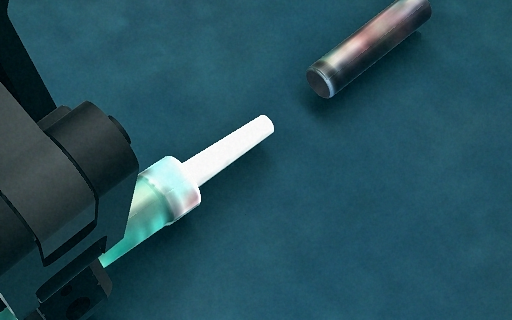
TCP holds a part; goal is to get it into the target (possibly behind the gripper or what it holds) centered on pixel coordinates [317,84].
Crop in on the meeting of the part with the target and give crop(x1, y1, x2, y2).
crop(180, 20, 350, 190)
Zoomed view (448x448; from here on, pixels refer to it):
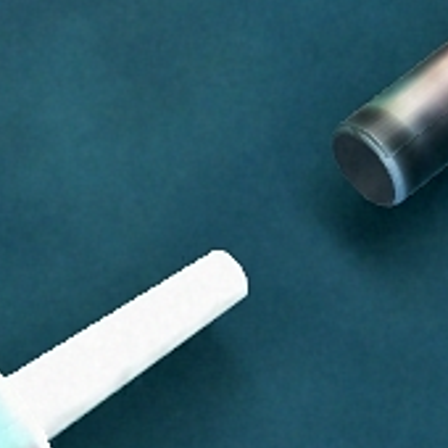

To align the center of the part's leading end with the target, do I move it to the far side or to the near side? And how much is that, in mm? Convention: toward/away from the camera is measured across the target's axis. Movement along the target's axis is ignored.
Far side, 0.3 mm

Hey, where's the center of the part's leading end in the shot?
(229, 273)

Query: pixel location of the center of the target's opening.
(362, 169)

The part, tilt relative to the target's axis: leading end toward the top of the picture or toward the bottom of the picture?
Down

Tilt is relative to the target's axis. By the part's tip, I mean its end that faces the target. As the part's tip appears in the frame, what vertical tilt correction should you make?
Tip tilted up

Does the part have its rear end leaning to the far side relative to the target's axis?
No

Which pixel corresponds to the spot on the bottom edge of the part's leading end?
(245, 296)

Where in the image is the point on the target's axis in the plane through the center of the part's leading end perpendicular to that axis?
(228, 273)

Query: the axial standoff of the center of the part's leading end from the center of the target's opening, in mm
20.4 mm

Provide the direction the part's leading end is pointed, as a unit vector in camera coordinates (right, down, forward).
[0.74, -0.51, 0.43]

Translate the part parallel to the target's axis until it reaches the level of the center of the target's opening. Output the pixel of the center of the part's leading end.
(364, 168)
